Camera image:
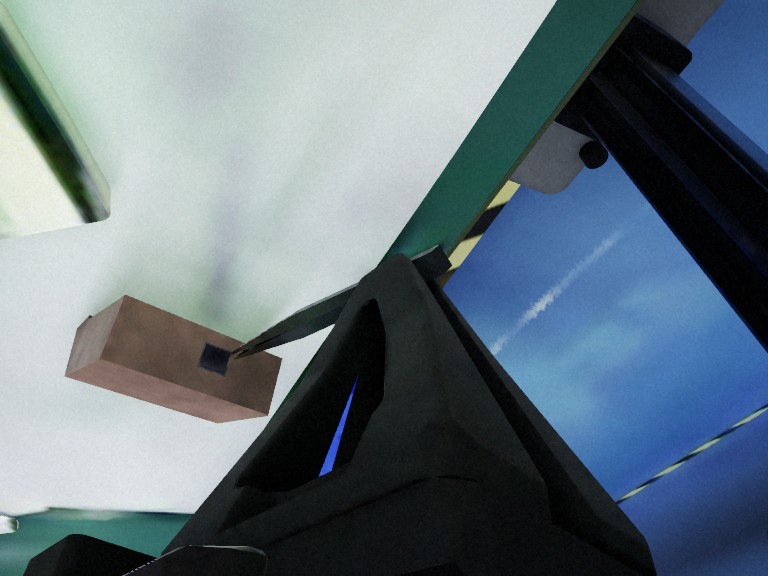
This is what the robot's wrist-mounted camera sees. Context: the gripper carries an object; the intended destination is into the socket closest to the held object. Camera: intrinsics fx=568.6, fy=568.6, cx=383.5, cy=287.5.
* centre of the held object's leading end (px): (238, 352)
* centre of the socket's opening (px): (215, 359)
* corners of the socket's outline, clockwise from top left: (206, 343), (230, 353), (224, 375), (198, 366)
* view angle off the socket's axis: 27°
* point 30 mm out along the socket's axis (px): (254, 346)
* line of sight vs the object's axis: 33°
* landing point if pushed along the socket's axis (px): (203, 363)

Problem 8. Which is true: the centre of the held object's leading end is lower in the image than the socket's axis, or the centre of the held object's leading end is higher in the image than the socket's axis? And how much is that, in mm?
0 mm

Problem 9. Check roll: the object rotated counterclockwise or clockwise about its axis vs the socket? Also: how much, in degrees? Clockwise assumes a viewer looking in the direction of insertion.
37° clockwise

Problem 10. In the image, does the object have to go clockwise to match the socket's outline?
No.

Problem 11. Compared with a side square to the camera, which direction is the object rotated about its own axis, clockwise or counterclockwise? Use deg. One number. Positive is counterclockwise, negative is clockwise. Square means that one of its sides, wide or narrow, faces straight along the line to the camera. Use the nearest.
+10

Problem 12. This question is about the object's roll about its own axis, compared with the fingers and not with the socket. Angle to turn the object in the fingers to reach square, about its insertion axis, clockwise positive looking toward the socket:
-30°

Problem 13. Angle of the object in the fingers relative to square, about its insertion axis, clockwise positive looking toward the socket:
+30°

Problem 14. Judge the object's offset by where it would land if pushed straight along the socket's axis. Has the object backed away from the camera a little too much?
No

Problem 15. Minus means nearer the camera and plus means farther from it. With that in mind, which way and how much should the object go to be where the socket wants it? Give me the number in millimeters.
+5 mm

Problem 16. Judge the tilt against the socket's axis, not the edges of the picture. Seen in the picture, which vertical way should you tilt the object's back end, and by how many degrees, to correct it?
Down, 4°

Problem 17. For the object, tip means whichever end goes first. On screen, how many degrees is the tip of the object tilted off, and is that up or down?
4°, down

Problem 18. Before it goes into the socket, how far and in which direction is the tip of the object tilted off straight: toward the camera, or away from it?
4° toward the camera

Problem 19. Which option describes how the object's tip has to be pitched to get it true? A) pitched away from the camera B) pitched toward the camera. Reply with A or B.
A
